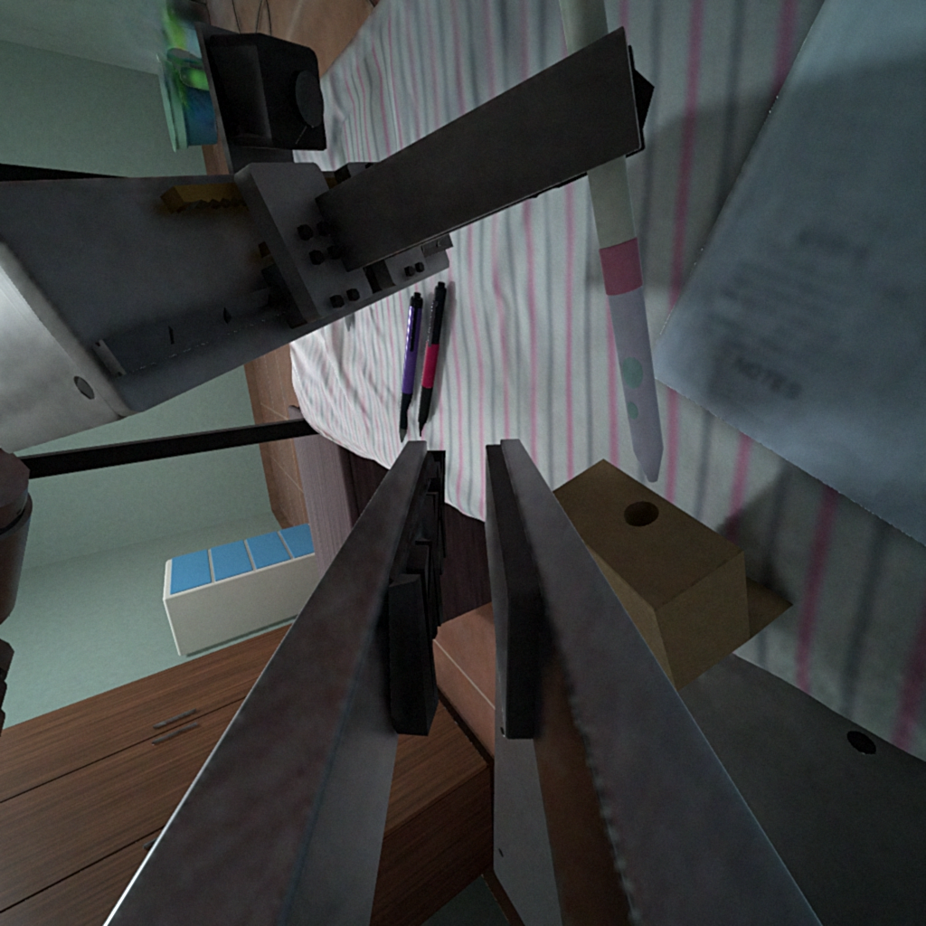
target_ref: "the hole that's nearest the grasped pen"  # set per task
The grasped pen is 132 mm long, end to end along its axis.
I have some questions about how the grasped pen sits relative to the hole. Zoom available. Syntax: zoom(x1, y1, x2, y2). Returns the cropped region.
zoom(540, 380, 750, 590)
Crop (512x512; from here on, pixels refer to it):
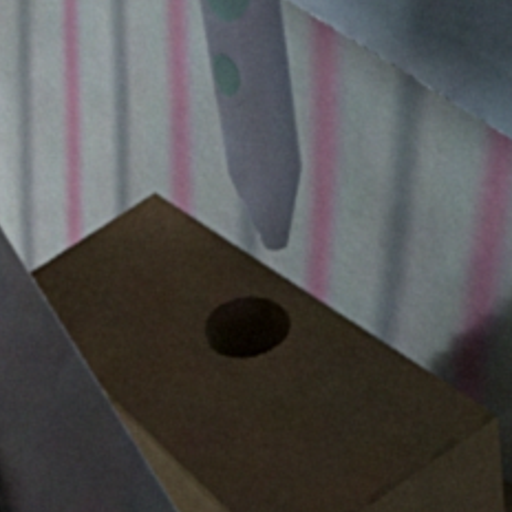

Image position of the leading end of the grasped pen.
(275, 244)

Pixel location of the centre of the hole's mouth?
(245, 326)

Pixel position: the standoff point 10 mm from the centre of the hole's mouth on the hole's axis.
(232, 275)

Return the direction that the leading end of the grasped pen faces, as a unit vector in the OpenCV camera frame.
[0.32, 0.84, 0.44]

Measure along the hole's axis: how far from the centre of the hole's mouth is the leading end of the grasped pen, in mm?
7.5 mm

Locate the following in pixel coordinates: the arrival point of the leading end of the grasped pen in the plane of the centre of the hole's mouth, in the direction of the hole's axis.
(284, 283)

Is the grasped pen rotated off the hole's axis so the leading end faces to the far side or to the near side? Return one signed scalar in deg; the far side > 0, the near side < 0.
-9

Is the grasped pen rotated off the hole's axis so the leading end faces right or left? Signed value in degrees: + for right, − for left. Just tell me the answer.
-3

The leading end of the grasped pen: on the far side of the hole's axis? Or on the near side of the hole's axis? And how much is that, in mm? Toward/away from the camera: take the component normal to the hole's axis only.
7.0 mm to the far side
